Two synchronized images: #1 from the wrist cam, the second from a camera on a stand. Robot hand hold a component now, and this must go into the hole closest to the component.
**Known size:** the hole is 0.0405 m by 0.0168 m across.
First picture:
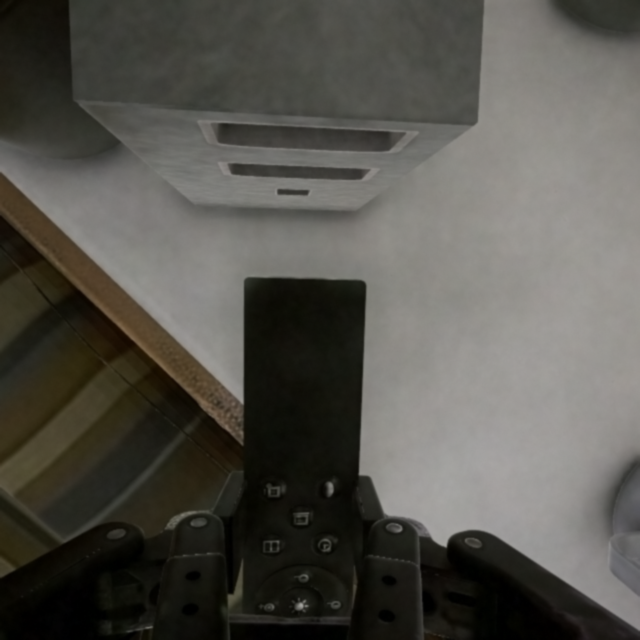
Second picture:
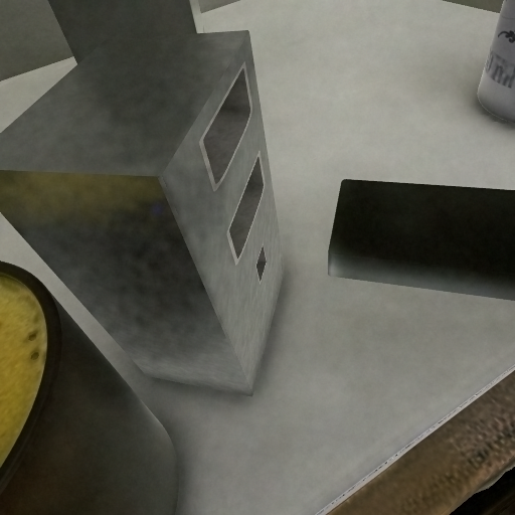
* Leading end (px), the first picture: (304, 277)
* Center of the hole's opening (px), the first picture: (298, 172)
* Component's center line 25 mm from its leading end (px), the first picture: (302, 351)
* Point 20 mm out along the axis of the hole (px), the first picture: (297, 240)
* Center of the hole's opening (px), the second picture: (248, 206)
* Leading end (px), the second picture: (334, 226)
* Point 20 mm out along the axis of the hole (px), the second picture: (301, 210)
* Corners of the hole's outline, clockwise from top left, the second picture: (258, 155), (264, 188), (238, 262), (229, 230)
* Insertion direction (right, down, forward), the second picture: [-0.96, -0.09, 0.26]
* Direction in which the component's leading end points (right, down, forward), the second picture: [-0.96, -0.13, 0.24]
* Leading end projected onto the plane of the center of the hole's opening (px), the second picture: (255, 220)
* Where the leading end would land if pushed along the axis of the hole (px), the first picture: (306, 180)

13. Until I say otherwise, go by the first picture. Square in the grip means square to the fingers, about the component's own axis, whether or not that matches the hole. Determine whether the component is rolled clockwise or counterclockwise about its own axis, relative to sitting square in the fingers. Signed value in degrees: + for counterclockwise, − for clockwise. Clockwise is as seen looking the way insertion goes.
-5

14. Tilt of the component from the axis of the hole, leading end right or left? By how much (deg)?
1 degree right

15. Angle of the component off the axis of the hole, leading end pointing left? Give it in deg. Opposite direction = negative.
-1

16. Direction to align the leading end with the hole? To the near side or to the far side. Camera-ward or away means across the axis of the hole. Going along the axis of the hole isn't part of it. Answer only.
Near side

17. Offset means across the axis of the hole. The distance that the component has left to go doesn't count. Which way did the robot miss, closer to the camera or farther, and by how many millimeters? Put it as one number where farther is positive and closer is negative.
+11 mm

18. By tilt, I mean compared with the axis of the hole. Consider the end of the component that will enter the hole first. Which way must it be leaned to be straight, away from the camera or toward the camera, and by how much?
Away from the camera, 2°

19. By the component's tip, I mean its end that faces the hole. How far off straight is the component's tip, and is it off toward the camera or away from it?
2°, toward the camera

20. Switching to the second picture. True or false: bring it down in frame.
False

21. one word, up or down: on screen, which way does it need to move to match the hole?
up

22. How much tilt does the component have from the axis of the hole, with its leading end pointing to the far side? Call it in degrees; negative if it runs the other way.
-1
